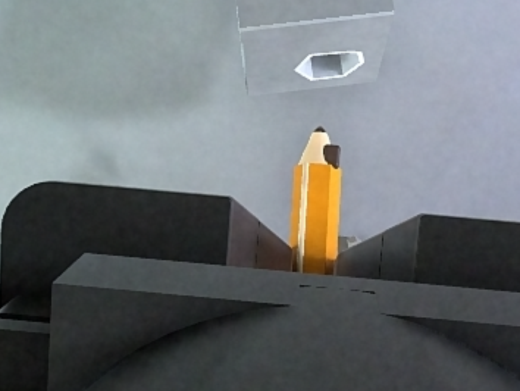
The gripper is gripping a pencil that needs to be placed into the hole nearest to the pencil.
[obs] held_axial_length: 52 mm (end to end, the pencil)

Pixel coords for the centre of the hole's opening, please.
(329, 65)

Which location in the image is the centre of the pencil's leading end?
(320, 122)

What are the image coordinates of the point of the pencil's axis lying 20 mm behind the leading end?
(315, 214)

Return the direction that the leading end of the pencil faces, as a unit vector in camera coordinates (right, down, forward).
[0.07, -0.97, 0.22]

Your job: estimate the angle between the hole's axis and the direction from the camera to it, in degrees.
67

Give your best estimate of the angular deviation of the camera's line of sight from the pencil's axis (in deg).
75

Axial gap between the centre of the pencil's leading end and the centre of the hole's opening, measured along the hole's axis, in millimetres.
11.0 mm

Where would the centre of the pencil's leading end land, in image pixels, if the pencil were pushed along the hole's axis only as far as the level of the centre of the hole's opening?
(313, 75)

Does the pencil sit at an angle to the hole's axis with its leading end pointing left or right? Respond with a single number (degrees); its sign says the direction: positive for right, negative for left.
11

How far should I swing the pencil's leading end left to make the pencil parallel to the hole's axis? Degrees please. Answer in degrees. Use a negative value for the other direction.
11

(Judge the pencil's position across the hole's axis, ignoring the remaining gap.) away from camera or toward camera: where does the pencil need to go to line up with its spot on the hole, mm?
toward camera, 4.5 mm

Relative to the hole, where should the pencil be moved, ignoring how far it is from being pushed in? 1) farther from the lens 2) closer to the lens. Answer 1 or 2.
2

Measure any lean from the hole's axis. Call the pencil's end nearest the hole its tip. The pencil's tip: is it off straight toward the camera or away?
Toward, by 4°.

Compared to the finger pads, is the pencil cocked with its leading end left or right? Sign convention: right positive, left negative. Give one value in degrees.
-1
